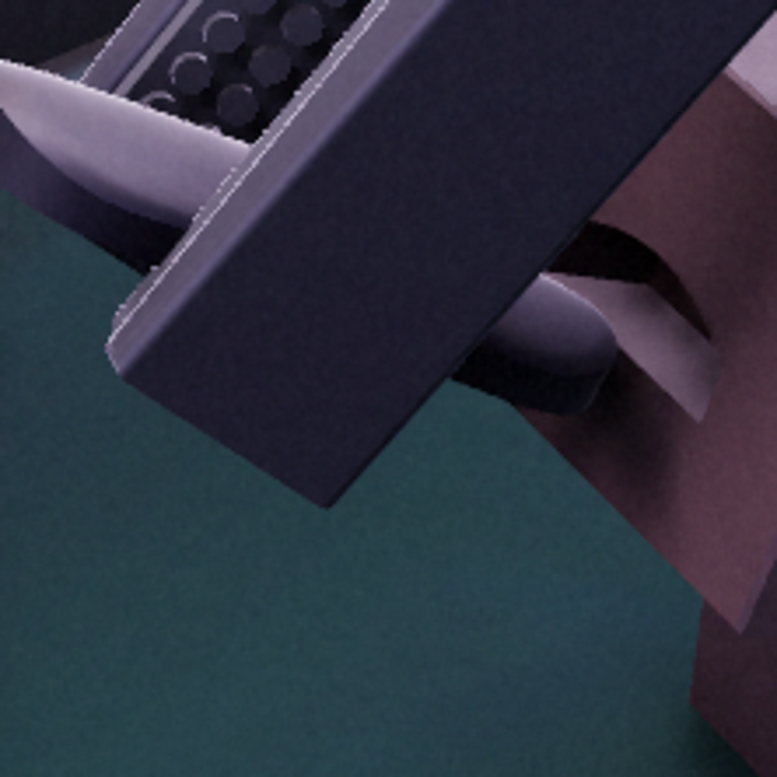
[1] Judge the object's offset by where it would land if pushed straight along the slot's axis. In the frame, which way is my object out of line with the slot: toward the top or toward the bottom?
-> bottom
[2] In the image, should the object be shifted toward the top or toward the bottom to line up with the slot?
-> Toward the top
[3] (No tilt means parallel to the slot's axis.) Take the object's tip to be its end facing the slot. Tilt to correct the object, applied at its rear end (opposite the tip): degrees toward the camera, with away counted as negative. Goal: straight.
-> 10°
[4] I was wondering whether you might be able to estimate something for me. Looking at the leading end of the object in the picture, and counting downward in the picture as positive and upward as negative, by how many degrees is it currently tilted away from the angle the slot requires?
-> +13°
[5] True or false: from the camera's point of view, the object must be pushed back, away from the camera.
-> False
